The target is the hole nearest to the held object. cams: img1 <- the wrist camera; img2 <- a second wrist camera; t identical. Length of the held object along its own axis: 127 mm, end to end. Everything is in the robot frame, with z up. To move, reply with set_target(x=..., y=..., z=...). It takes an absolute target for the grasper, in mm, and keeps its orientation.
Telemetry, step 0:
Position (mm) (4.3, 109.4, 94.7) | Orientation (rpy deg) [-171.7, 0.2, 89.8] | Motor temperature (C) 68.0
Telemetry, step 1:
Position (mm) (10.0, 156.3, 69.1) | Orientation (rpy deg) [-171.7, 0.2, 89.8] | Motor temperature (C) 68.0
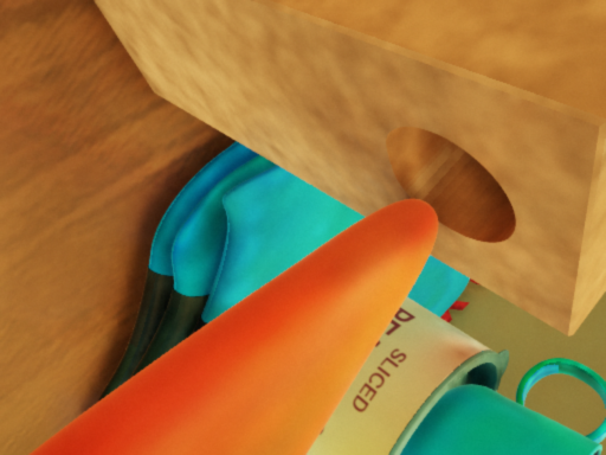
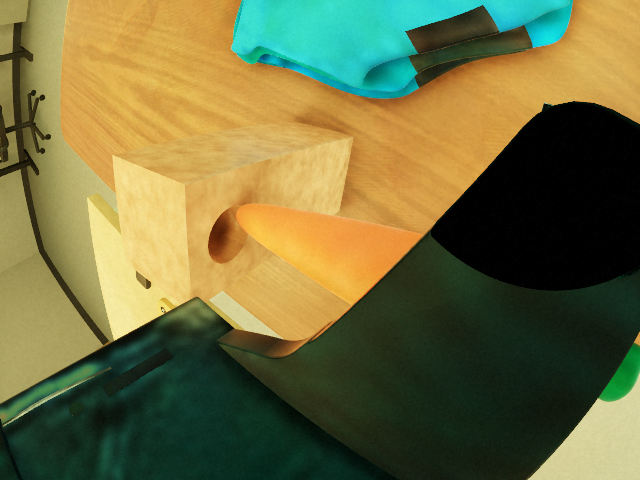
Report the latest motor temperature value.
68.0 C
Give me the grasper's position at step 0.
(4.3, 109.4, 94.7)
